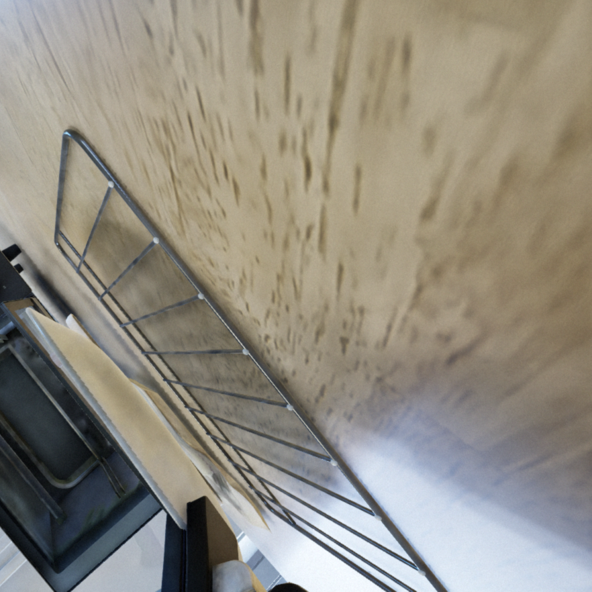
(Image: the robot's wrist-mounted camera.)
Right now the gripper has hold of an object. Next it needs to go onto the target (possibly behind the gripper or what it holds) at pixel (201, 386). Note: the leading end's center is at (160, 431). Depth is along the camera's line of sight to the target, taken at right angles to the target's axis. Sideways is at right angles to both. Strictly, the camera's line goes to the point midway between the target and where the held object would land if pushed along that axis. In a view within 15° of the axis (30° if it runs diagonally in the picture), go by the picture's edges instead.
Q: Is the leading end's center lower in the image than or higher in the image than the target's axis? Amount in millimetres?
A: 2.0 mm lower

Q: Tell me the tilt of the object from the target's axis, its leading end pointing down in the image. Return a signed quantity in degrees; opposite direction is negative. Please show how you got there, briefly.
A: Leading end at (160, 431)
10 mm back along its center line: (143, 444)
If it were straight, that would be at (144, 445)
The difference has a component of 1.2 px up in the image
At about 2.15 px/mm, that's 1.2 / 2.15 = 0.6 mm
Its back end leans asin(0.6 / 10) = 3° that way, so its leading end points down in the image
Answer: 3

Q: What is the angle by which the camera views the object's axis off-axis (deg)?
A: 86

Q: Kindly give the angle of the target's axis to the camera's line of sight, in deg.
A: 79

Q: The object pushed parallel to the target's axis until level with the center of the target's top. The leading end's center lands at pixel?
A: (206, 387)
